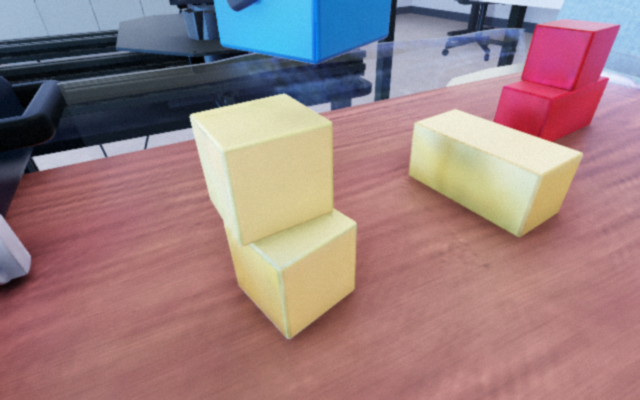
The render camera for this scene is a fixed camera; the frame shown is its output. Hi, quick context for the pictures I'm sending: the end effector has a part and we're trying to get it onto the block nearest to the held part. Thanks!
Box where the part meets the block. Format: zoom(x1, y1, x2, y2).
zoom(100, 0, 490, 390)
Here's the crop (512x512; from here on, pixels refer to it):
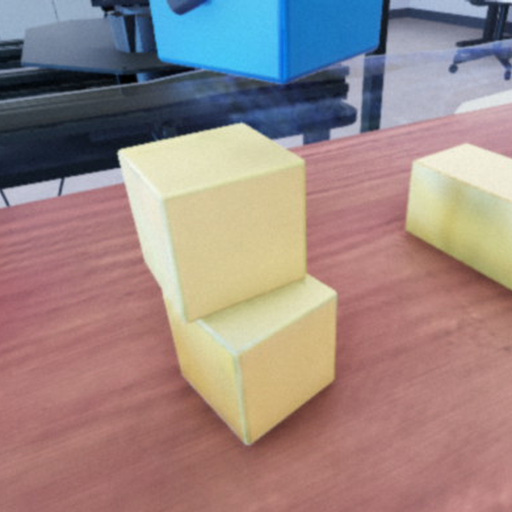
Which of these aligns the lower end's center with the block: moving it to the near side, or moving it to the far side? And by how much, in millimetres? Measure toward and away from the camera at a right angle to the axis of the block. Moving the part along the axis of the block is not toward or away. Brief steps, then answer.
Lower end at (271, 55), block at (208, 153)
Gap along the axis ≈ 18.5 mm
Pushed straight on, it lands at (276, 153)
Its miss has a component of 4.5 px to the near side
Scale that way ≈ 1.8 px/mm
Offset = 4.5 / 1.8 = 2.5 mm
So: 2.5 mm to the far side
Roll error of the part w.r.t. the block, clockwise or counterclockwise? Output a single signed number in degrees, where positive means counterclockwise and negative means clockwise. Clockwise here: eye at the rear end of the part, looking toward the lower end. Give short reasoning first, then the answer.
Across its lower end, its midline runs from (214, 46) to (338, 66)
Matched to the block, that would run from (236, 42) to (315, 72)
So it's rolled about 22° counterclockwise
So: 22
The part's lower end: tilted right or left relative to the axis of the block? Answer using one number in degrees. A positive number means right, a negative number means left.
-1
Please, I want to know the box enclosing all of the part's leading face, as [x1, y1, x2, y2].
[155, 34, 380, 87]
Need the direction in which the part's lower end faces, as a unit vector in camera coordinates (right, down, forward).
[0.01, 0.81, 0.59]
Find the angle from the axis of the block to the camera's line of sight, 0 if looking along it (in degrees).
69
